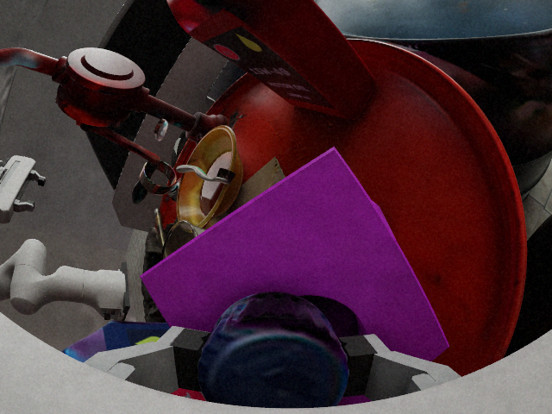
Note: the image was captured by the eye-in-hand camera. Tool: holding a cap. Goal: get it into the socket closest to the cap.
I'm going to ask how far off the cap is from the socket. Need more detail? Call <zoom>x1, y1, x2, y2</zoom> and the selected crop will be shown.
<zoom>150, 134, 430, 414</zoom>
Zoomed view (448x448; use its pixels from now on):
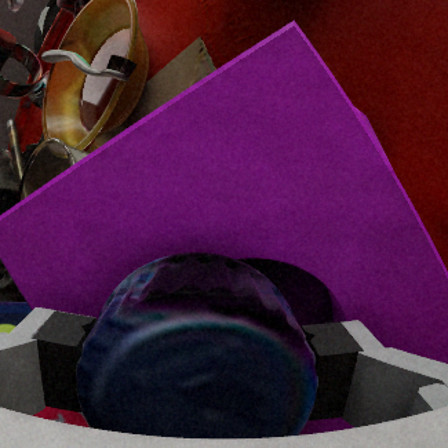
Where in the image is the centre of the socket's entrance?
x=248, y=351
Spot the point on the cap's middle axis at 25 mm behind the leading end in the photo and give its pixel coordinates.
x=196, y=398
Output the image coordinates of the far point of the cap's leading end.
x=195, y=423
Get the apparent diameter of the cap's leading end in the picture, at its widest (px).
197 px
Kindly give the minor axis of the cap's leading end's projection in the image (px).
170 px
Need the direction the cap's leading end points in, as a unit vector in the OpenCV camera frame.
[-0.01, 0.16, 0.99]
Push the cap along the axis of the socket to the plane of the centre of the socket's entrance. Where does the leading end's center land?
x=197, y=340
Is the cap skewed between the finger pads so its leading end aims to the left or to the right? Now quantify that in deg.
Left, 0.1°
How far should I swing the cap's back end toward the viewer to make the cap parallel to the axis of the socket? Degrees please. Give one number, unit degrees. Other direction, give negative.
-3.9
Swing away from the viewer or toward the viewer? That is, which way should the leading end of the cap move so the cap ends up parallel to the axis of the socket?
Toward
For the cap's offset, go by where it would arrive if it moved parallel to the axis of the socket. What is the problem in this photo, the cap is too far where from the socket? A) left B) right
A
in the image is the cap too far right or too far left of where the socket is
too far left
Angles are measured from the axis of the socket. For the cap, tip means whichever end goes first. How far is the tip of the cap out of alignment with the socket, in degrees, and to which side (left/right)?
4.8 degrees, left
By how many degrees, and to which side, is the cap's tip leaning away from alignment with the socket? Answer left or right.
4.8 degrees, left
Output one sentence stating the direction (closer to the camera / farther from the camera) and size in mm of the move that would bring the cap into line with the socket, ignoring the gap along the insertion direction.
Move it 3.0 mm farther from the camera.
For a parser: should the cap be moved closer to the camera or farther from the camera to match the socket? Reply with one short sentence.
It should be moved farther from the camera.
